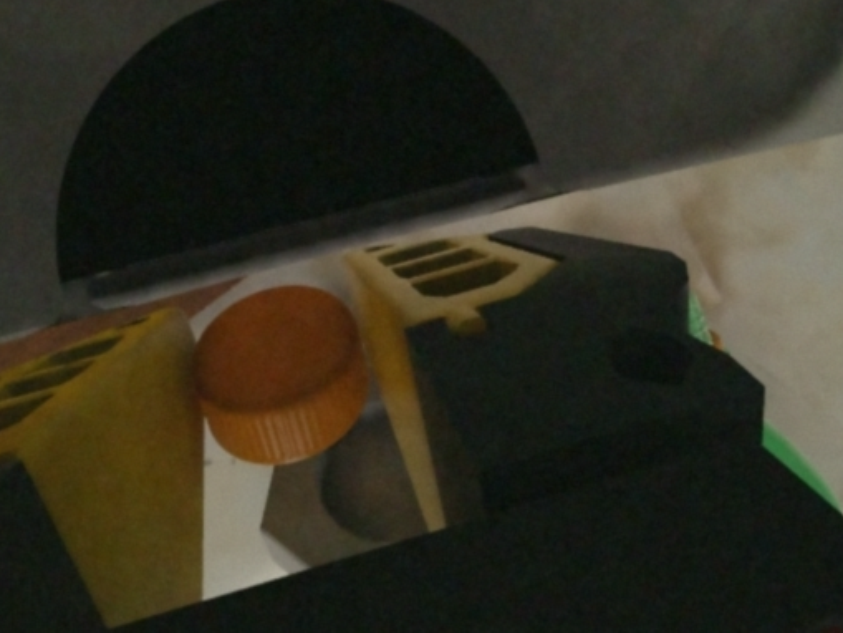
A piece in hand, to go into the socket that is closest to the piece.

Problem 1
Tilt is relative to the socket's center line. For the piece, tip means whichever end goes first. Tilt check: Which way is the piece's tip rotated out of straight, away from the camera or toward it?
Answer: The tip is rotated 4° toward the camera.

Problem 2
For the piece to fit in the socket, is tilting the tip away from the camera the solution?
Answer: Yes

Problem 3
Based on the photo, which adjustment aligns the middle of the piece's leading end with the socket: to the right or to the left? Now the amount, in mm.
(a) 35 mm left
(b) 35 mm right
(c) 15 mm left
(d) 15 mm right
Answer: d

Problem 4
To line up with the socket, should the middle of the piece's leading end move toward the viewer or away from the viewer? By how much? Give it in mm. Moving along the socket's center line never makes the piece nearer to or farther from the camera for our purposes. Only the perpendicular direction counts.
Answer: 1 mm away

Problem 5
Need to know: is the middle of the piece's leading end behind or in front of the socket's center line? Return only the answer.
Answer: in front
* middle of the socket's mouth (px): (386, 463)
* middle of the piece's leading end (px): (288, 389)
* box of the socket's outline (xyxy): [314, 399, 461, 542]
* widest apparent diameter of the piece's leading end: 170 px
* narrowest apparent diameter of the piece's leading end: 127 px
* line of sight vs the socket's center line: 31°
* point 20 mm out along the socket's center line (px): (374, 405)
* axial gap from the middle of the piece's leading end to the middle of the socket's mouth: 33 mm
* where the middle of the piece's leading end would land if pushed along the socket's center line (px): (320, 490)
